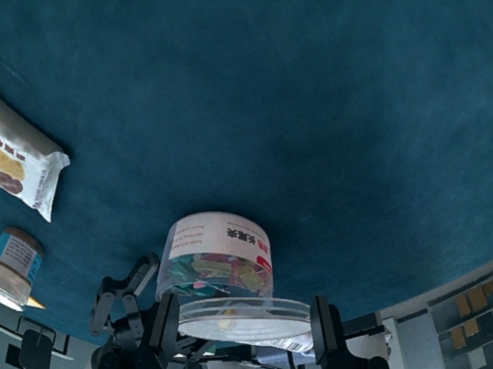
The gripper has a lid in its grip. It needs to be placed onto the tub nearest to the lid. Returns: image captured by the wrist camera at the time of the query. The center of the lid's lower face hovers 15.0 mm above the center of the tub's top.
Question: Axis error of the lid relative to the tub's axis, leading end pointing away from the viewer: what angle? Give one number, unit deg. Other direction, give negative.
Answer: -4.7
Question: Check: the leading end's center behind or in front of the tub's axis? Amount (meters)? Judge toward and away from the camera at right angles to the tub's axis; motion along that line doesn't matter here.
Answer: Unclear from this view: somewhere between 0.021 m in front and 0.010 m in front. I'd look again from closer, or from another side.
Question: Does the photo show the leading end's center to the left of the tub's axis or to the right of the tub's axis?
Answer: Right
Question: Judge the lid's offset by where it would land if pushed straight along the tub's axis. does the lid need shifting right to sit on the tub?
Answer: no
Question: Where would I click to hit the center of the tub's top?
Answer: (214, 305)
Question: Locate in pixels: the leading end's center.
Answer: (245, 316)
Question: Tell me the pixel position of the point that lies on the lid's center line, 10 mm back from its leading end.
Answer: (245, 330)
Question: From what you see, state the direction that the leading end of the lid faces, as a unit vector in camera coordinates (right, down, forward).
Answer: [-0.04, -0.81, 0.58]
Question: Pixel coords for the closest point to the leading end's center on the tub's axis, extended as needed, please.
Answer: (213, 322)
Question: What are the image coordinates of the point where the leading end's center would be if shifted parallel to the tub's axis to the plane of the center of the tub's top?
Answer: (245, 298)
